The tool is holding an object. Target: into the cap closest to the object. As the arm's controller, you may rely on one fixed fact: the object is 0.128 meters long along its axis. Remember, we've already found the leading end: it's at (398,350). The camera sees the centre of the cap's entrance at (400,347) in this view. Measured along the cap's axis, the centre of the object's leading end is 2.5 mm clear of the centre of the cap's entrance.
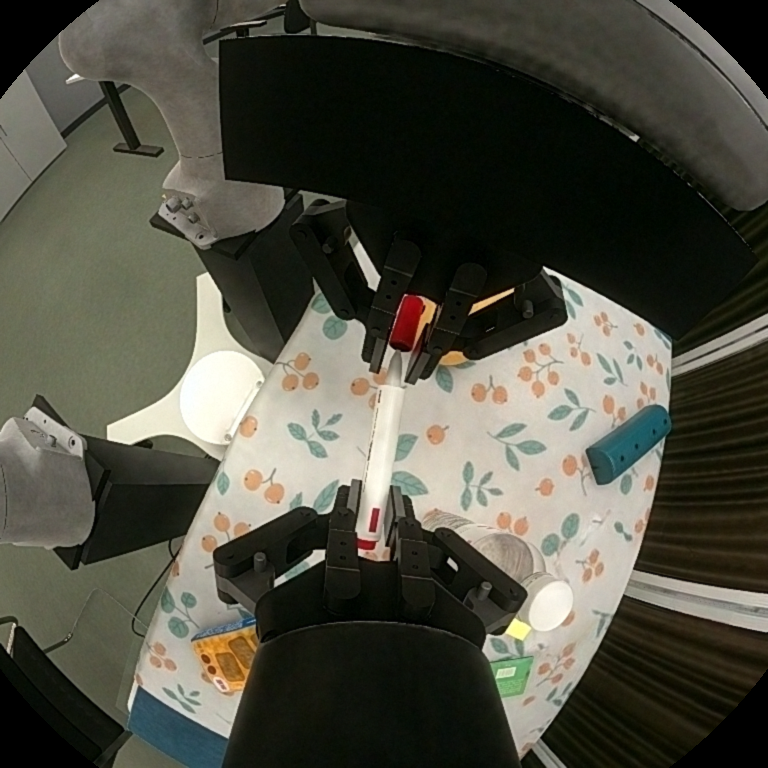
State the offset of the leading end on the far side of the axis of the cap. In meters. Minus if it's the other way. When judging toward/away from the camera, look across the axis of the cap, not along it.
-0.0005
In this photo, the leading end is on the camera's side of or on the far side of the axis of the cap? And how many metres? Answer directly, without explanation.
Camera's side, 0.0005 m
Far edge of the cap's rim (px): (399,351)
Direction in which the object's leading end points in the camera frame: [0.16, -0.96, 0.22]
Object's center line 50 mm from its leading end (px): (385,425)
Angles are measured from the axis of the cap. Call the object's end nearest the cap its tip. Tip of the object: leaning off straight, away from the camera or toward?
Toward
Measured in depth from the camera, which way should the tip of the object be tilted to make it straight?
Away from the camera
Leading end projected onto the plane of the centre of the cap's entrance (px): (399,346)
